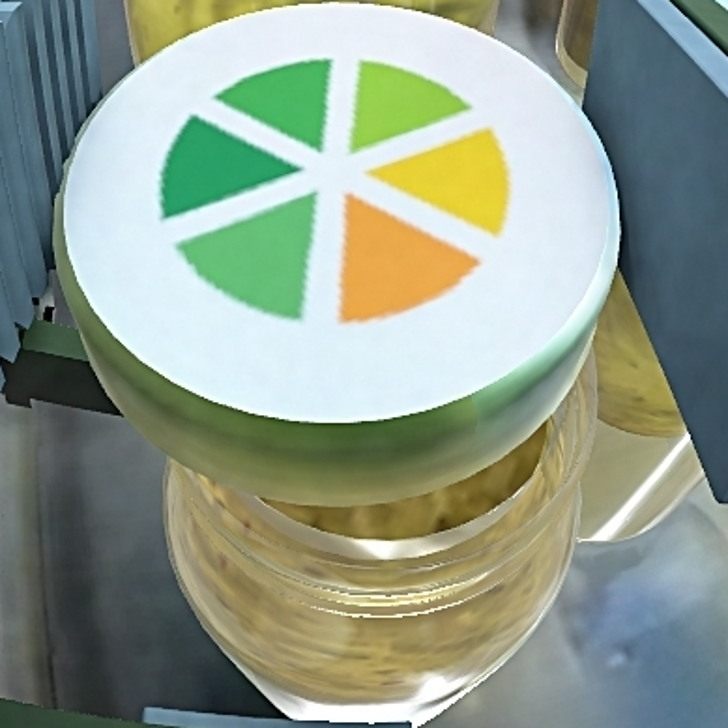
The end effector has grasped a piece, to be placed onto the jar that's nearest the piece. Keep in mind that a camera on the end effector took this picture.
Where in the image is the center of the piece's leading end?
[337, 255]

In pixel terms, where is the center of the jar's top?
[384, 355]

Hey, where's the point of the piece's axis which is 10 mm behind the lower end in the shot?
[335, 190]

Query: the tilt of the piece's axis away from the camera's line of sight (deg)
36

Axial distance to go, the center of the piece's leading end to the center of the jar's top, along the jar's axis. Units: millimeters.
6.8 mm

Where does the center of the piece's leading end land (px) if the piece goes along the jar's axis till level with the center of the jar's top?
[337, 293]

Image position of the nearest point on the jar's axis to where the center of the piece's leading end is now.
[387, 320]

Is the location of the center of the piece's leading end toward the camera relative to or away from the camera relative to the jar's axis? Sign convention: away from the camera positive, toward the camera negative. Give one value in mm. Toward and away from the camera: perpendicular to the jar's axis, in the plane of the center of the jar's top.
+7.3

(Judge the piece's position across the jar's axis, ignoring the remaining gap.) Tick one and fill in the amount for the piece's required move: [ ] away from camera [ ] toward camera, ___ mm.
Toward camera, 7.3 mm

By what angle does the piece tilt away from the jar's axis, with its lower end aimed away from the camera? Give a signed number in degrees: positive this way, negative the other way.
0

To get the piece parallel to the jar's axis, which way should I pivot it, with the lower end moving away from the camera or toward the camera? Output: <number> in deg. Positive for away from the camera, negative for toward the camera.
0
